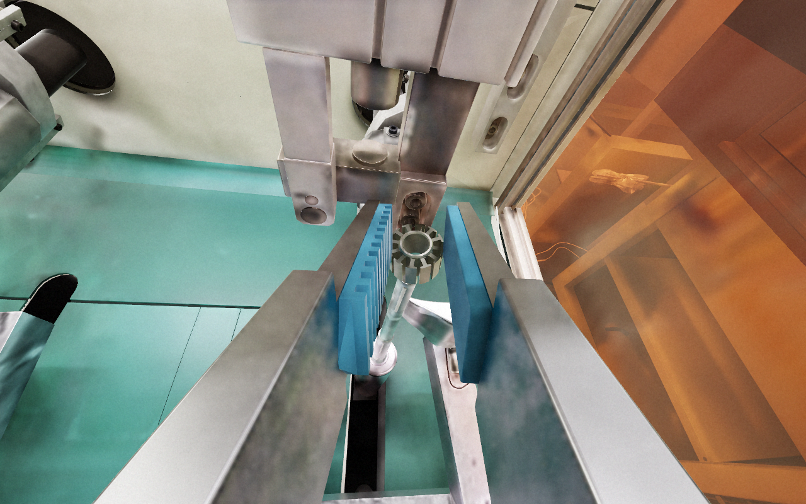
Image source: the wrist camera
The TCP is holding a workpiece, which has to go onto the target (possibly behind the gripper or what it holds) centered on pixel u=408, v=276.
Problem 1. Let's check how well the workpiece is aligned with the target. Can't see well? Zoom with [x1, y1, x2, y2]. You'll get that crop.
[370, 210, 470, 310]
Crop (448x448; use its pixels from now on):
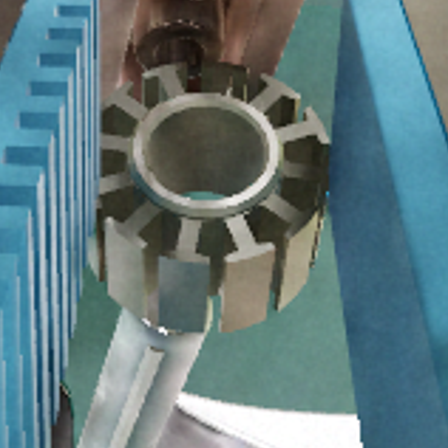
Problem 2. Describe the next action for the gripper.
Tilt the workpiece's upper end 10° right, pivoting on its leading end. Then guide it straight on.
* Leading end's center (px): x=201, y=238
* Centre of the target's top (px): x=172, y=300
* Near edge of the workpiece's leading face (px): x=164, y=334
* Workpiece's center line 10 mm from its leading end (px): x=205, y=160
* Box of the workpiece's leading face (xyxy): [85, 146, 316, 340]
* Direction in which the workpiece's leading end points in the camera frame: [0.00, 0.57, 0.82]
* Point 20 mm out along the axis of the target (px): x=223, y=168
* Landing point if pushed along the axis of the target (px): x=175, y=303
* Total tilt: 10°
